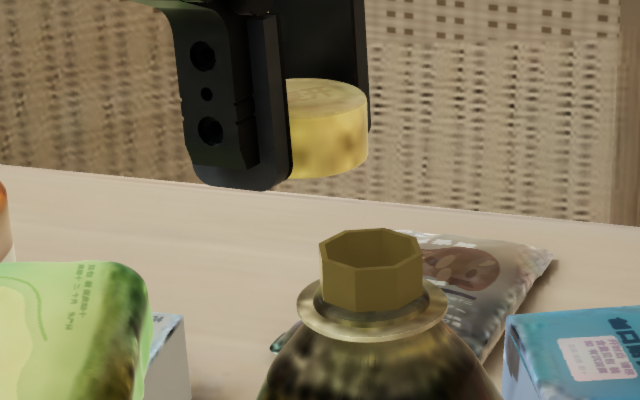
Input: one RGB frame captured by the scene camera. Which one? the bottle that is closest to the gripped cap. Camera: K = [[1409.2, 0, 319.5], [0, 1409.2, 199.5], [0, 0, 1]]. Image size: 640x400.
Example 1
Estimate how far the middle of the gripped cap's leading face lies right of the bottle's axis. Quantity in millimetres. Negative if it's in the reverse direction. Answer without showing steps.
-14.9

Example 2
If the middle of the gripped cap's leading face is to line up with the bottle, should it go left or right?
right

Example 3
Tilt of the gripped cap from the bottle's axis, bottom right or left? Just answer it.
left

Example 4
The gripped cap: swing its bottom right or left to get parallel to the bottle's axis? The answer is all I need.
right

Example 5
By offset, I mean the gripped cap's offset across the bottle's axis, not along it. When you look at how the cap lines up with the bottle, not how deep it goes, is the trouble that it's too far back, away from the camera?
Yes

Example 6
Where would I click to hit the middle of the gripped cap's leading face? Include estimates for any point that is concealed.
[302, 156]

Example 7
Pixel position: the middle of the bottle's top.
[369, 248]

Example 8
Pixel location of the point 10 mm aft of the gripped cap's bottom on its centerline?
[302, 114]

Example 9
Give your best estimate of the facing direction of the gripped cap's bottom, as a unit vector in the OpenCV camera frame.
[0.00, 0.93, 0.37]

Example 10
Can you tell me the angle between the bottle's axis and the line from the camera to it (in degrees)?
66°

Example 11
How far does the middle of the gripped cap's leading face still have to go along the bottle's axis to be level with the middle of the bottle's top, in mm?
22.8 mm

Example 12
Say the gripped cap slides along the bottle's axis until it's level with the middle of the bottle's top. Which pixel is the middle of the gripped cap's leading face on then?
[305, 248]

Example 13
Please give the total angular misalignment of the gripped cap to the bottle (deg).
2°
